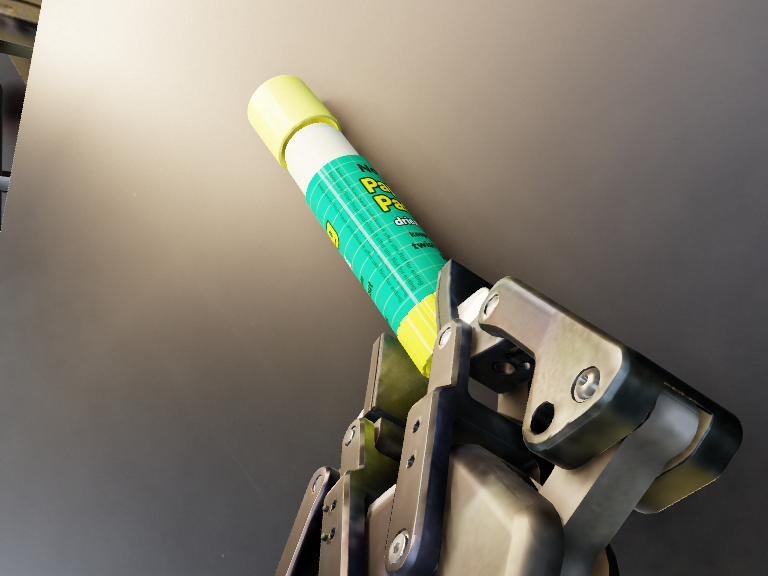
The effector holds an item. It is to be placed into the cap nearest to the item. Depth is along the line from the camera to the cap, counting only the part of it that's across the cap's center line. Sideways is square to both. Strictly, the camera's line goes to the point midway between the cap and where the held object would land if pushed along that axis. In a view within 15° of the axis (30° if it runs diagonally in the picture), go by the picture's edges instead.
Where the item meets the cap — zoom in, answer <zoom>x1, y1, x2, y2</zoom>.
<zoom>230, 60, 520, 350</zoom>
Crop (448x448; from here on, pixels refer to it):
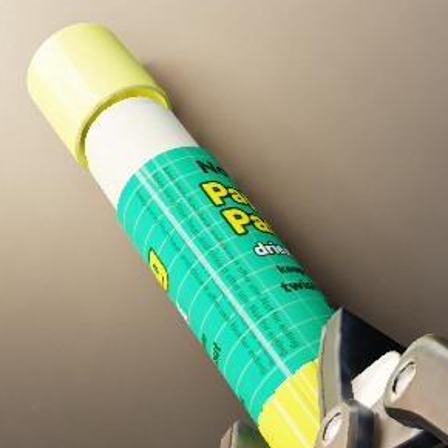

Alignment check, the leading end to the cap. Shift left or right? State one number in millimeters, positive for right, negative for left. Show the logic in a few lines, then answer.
Leading end at (125, 134), cap at (124, 131)
Gap along the axis ≈ 2.5 mm
Pushed straight in, it lands at (121, 128)
Its miss has a component of 1.0 px left
Scale that way ≈ 3.69 px/mm
Offset = 1.0 / 3.69 = 0.3 mm
Final answer: 0.3

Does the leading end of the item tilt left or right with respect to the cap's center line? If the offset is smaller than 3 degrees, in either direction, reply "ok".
ok

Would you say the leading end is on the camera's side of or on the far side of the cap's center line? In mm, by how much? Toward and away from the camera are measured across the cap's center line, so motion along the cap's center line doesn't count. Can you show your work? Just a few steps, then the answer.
Leading end at (125, 134), cap at (124, 131)
Gap along the axis ≈ 2.5 mm
Pushed straight in, it lands at (121, 128)
Its miss has a component of 4.7 px towards the camera
Scale that way ≈ 2.46 px/mm
Offset = 4.7 / 2.46 = 1.9 mm
Final answer: camera's side, 1.9 mm

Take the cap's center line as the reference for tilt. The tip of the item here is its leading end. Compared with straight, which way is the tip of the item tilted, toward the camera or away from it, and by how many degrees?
Away from the camera, 3°

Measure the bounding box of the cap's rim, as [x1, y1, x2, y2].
[79, 88, 168, 172]

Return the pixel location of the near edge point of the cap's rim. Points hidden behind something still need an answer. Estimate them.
(102, 103)

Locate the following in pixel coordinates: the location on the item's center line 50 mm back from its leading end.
(217, 259)

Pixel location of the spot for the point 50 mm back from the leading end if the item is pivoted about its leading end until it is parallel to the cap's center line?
(225, 260)
